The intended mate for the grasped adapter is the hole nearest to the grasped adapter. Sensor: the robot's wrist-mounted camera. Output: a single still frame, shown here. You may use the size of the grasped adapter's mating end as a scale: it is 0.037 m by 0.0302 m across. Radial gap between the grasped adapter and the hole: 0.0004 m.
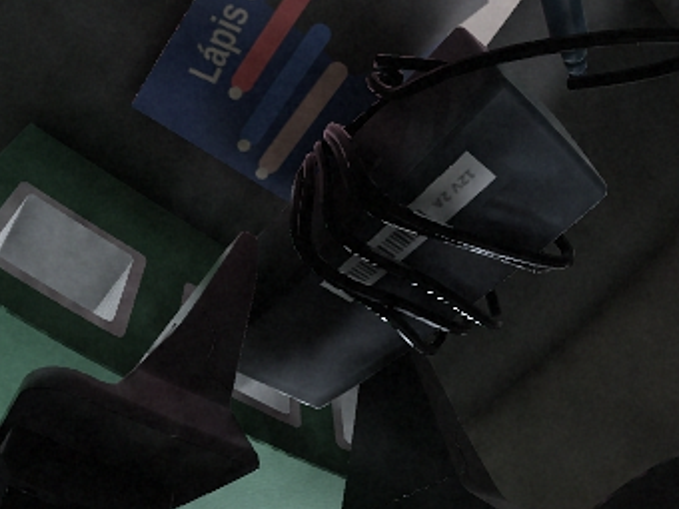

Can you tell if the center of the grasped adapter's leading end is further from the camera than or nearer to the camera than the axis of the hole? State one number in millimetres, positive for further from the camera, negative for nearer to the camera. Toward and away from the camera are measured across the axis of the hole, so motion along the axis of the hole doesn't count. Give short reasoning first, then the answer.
Leading end at [267, 343], hole at [241, 353]
Gap along the axis ≈ 18.1 mm
Pushed straight in, it lands at [229, 378]
Its miss has a component of 25.6 px nearer to the camera
Scale that way ≈ 2.0 px/mm
Offset = 25.6 / 2.0 = 12.8 mm
=> -12.8
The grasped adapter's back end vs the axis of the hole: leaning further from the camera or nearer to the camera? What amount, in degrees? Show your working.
Leading end at [267, 343]
50 mm back along its center line: [399, 231]
If it were straight, that would be at [397, 217]
The difference has a component of 7.0 px nearer to the camera
At about 1.11 px/mm, that's 7.0 / 1.11 = 6.3 mm
Its back end leans asin(6.3 / 50) = 7° that way, so its leading end points further from the camera
=> nearer, 7 degrees
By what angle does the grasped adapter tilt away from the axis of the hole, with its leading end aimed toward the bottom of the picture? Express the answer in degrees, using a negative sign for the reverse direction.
-3
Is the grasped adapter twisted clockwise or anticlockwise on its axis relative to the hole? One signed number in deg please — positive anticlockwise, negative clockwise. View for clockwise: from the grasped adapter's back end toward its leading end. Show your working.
Across its leading end, its midline runs from [210, 313] to [319, 368]
Matched to the hole, that would run from [210, 312] to [319, 370]
So it's rolled about 1° anticlockwise
=> 1
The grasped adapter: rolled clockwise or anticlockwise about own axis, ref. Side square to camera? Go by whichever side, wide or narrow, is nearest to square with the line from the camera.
anticlockwise
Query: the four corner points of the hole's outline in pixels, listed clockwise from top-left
[195, 293], [287, 345], [290, 415], [184, 362]
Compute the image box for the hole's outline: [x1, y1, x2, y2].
[184, 293, 290, 415]
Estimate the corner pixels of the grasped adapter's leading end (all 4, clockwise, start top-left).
[218, 274], [319, 329], [319, 412], [202, 358]
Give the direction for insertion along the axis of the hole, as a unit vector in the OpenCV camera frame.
[-0.59, 0.69, 0.42]
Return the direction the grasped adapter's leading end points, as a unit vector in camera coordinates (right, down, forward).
[-0.56, 0.63, 0.53]
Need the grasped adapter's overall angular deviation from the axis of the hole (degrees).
8 degrees
